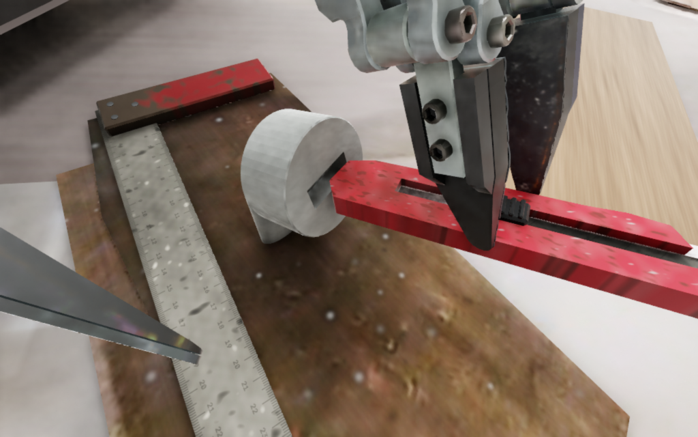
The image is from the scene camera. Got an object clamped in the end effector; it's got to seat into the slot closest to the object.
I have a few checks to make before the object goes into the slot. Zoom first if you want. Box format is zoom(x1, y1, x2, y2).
zoom(210, 20, 600, 410)
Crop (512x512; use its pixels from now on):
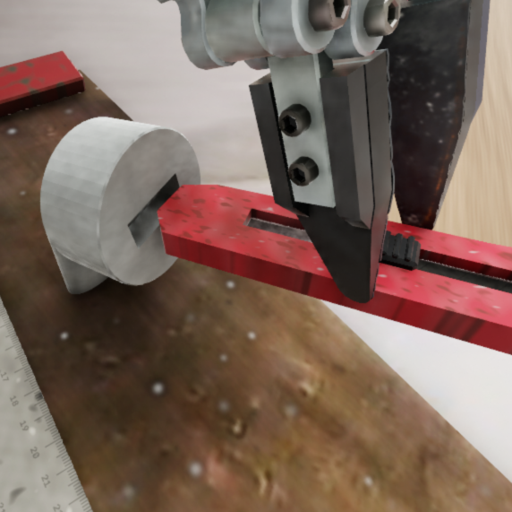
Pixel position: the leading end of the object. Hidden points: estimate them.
(165, 212)
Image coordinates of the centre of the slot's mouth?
(157, 210)
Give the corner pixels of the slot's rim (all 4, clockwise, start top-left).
(175, 172), (182, 198), (138, 249), (127, 224)
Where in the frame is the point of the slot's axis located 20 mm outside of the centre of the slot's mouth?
(205, 225)
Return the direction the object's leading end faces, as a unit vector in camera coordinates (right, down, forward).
[-0.90, -0.27, 0.35]
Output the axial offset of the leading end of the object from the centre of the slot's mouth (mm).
4
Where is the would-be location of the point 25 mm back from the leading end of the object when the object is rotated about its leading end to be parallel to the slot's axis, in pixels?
(229, 232)
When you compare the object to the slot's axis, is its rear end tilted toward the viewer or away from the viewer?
away
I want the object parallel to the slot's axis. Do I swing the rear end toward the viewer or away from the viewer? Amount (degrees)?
10 degrees toward
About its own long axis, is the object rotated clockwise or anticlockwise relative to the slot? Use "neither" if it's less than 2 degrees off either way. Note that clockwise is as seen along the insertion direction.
clockwise
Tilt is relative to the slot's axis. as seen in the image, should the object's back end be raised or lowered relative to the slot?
it should be lowered.
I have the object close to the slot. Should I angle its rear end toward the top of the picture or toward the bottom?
Bottom
